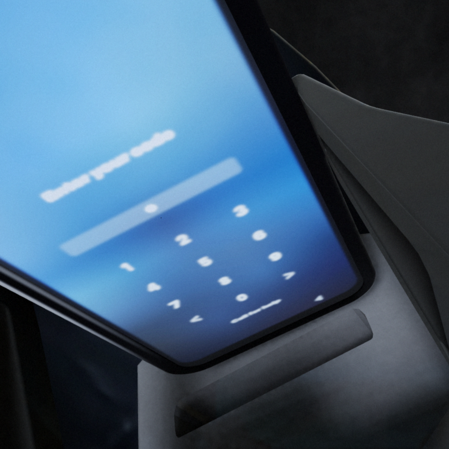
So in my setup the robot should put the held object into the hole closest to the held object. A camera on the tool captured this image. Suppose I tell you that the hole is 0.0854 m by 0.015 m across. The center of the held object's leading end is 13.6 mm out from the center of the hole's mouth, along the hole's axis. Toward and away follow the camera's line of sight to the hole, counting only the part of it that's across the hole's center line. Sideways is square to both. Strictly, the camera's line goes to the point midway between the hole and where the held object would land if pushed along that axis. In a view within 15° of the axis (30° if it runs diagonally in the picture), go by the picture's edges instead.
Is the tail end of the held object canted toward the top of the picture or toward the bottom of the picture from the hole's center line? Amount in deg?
0°
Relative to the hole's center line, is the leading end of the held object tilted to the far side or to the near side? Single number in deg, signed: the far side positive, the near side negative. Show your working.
If it were straight, the held object would be seen about 41° from end-on
It's seen about 27° from end-on
Its tail end leans 41 - 27 = 14° to the near side, so its leading end points to the far side
Answer: 14
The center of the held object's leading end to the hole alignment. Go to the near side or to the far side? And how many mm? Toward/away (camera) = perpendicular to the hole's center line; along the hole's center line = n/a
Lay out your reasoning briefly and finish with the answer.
Leading end at (275, 324), hole at (266, 372)
Gap along the axis ≈ 13.6 mm
Pushed straight in, it lands at (292, 341)
Its miss has a component of 0.1 px to the near side
Scale that way ≈ 2.12 px/mm
Offset = 0.1 / 2.12 = 0.0 mm
Answer: 0.0 mm
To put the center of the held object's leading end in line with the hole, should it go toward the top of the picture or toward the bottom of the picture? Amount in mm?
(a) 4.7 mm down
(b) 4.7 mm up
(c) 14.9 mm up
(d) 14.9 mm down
d
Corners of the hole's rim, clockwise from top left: (173, 403), (360, 304), (375, 337), (175, 439)
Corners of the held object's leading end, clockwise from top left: (192, 349), (353, 274), (364, 298), (198, 374)
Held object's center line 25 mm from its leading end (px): (250, 299)
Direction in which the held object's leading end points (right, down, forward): [0.37, 0.52, 0.77]
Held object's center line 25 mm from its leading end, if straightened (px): (239, 289)
